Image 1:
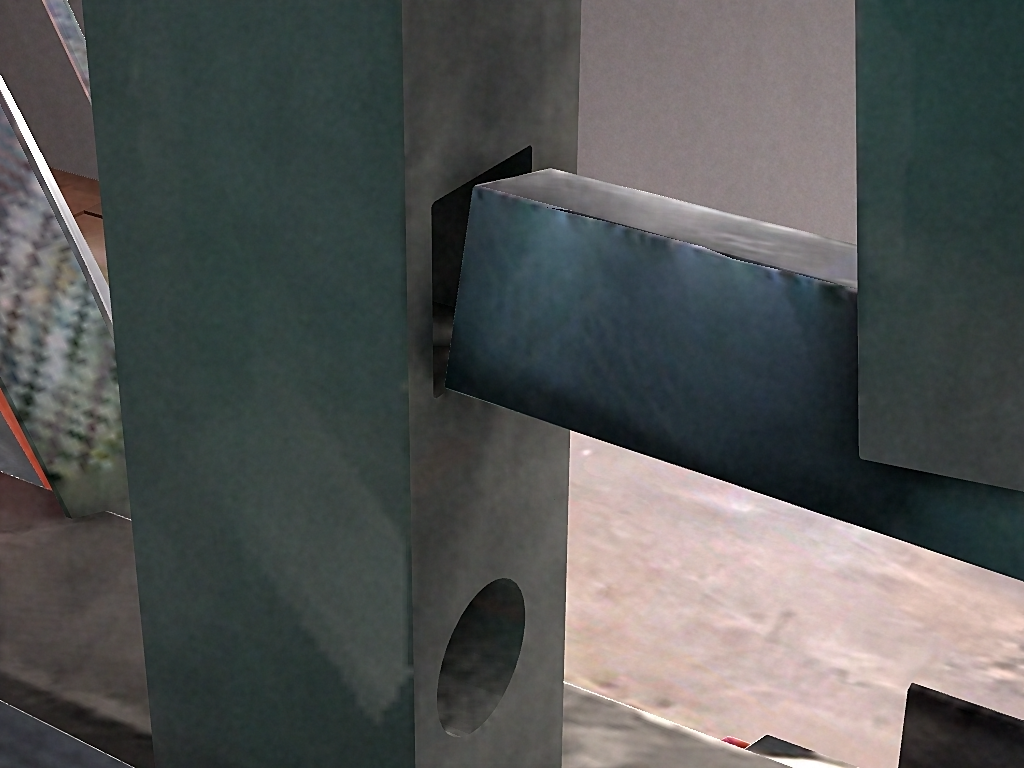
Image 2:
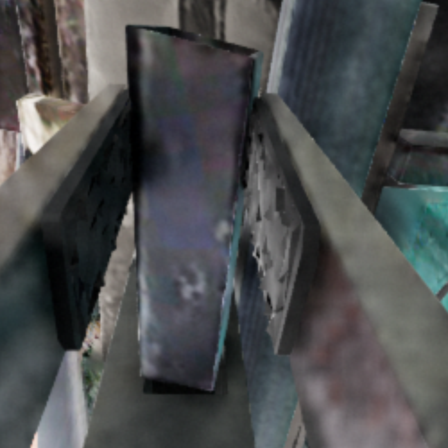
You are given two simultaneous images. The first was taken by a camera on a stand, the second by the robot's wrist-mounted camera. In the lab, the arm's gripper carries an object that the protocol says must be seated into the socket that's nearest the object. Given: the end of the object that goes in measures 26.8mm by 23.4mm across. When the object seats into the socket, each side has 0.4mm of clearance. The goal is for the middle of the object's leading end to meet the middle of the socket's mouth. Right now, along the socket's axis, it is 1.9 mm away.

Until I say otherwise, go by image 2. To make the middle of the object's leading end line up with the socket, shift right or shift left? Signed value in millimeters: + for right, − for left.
-0.1
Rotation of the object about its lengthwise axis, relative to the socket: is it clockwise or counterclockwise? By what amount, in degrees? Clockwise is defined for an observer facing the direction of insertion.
13.1 degrees clockwise
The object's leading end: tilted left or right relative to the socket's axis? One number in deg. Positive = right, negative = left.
+0.2
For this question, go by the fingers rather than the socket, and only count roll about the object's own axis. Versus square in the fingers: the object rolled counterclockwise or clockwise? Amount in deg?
12.6 degrees clockwise
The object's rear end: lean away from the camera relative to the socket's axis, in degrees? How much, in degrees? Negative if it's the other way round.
+1.4
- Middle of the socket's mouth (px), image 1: (483, 270)
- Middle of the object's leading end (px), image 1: (495, 275)
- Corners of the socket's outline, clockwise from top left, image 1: (431, 203), (532, 143), (529, 330), (433, 400)
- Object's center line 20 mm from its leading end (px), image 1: (630, 314)
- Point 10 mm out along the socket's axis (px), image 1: (549, 288)
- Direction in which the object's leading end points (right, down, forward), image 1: [-0.85, -0.27, 0.44]
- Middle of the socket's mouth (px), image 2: (186, 354)
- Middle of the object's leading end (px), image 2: (187, 349)
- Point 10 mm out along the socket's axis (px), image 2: (188, 330)
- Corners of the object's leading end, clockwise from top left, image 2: (167, 314), (227, 326), (213, 394), (139, 378)
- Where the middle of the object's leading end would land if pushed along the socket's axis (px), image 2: (187, 354)
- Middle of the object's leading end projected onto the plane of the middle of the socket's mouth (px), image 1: (482, 271)
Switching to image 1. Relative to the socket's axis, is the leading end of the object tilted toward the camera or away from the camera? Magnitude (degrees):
0.8 degrees toward
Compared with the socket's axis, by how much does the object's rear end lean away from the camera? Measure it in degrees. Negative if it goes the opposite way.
+0.8
